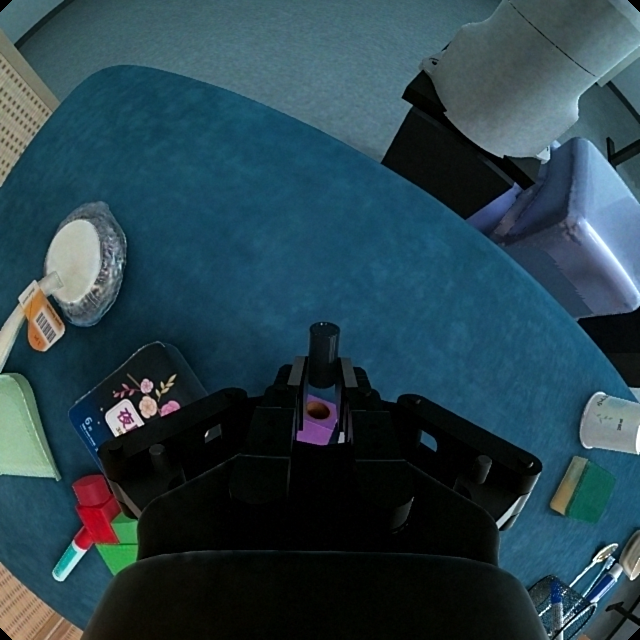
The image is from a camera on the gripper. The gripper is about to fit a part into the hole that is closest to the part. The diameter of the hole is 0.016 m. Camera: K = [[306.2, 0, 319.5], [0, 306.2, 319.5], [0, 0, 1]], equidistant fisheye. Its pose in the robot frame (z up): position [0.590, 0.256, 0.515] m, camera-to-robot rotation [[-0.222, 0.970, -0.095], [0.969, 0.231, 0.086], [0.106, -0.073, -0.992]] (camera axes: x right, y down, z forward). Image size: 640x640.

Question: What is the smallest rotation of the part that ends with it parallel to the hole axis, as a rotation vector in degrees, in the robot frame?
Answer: [-6, -1, -10]
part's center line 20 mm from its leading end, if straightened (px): [331, 349]
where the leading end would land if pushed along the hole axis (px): [306, 425]

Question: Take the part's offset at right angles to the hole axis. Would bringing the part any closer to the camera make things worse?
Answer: Yes

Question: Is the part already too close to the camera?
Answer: Yes
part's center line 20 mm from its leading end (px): [323, 348]
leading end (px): [321, 379]

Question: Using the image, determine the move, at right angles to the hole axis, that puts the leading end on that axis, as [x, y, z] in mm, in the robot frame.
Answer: [-7.9, 6.7, -13.3]

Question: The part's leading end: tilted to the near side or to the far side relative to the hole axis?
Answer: far side

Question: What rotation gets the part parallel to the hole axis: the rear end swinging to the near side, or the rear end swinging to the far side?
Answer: far side
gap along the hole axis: 36 mm

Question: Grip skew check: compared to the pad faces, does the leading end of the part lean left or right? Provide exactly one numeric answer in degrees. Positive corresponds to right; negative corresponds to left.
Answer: -1
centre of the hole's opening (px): [318, 410]
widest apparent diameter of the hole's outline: 25 px
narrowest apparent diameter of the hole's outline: 16 px
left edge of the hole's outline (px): [306, 406]

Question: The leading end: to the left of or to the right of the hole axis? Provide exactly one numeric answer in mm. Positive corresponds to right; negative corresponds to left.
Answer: -4

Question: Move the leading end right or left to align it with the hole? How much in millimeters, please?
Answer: 4 mm right

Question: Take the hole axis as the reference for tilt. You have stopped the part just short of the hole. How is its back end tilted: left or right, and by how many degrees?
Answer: Left, 11°

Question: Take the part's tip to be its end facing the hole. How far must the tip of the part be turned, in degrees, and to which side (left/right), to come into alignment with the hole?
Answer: 11 degrees, left
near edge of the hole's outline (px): [315, 418]
